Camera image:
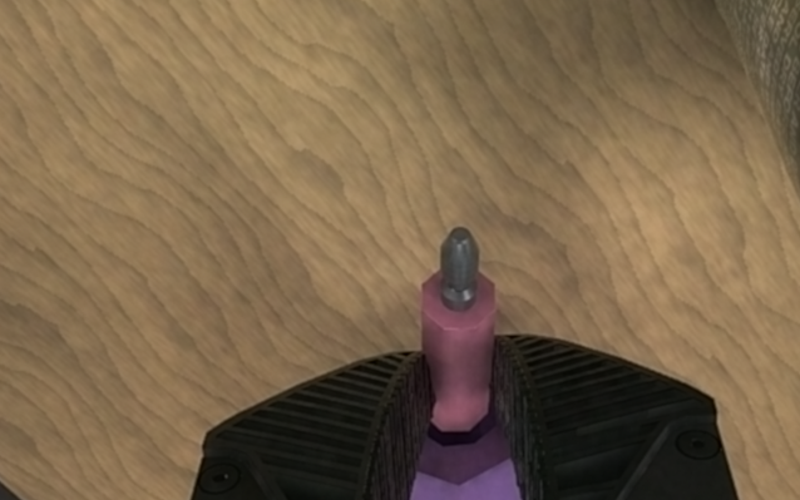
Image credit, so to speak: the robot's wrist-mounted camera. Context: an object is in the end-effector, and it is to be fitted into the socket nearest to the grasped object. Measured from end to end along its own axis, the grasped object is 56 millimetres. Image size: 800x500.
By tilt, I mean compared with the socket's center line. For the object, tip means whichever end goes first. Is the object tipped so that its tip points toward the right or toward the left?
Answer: Its tip points toward the left.

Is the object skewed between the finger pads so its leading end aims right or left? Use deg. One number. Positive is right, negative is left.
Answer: -3

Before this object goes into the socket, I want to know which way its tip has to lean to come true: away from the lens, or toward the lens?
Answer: Toward the lens

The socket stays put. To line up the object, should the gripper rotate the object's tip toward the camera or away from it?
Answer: Rotate the tip 22° toward the camera.

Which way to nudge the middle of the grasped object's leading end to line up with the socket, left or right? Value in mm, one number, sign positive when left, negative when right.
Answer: -0.1

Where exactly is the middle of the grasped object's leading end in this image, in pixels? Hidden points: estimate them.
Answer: [454, 401]

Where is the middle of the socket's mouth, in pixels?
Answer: [458, 418]

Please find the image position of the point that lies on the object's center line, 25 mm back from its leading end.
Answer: [457, 335]

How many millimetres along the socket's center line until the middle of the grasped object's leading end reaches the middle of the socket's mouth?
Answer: 4.0 mm

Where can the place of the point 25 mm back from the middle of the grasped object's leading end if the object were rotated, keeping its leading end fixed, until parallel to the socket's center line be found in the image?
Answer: [435, 296]

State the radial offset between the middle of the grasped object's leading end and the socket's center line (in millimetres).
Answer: 0.4
